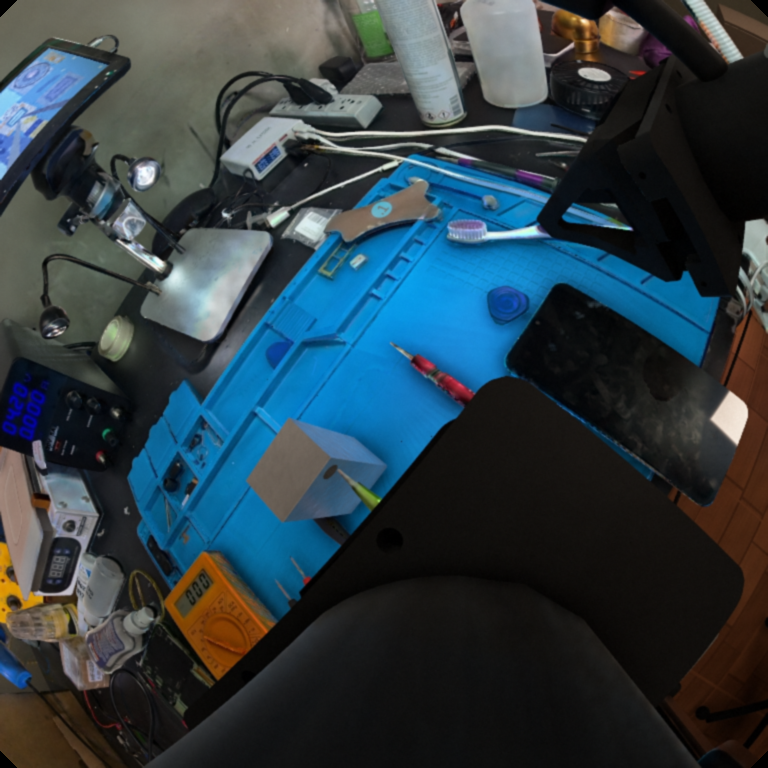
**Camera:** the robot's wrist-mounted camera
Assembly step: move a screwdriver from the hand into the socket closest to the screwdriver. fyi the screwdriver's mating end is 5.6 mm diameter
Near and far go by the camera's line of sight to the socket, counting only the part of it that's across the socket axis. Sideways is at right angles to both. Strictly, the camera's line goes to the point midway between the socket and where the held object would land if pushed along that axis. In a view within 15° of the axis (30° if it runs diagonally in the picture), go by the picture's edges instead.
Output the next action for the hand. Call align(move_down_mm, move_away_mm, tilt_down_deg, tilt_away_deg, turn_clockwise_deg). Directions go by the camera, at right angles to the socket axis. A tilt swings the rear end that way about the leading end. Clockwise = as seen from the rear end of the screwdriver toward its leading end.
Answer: align(3.2, 2.6, -1, 0, 0)
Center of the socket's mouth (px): [330, 472]
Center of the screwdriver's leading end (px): [338, 469]
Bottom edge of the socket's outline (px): [323, 479]
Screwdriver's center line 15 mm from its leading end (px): [361, 491]
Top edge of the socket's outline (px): [337, 465]
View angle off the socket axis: 67°
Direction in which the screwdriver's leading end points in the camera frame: [-0.72, -0.55, 0.42]
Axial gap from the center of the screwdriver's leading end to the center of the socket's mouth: 3.0 mm
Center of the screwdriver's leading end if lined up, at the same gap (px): [334, 476]
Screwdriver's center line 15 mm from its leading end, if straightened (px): [361, 491]
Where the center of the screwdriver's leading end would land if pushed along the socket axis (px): [333, 465]
